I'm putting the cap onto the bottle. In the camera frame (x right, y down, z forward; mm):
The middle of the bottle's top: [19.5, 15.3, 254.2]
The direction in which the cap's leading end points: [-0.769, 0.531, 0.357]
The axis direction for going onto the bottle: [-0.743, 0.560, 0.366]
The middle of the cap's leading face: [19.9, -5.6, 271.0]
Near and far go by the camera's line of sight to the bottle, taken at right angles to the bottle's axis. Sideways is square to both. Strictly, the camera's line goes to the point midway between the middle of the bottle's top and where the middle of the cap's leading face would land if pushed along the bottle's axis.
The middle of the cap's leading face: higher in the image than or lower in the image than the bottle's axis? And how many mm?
18 mm higher
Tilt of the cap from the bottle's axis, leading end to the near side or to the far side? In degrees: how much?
0.7 degrees to the near side
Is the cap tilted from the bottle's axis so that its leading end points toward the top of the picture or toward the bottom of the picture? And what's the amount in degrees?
2.2 degrees up
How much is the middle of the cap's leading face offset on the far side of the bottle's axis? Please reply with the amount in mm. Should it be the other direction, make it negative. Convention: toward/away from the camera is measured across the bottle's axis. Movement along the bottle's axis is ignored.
19
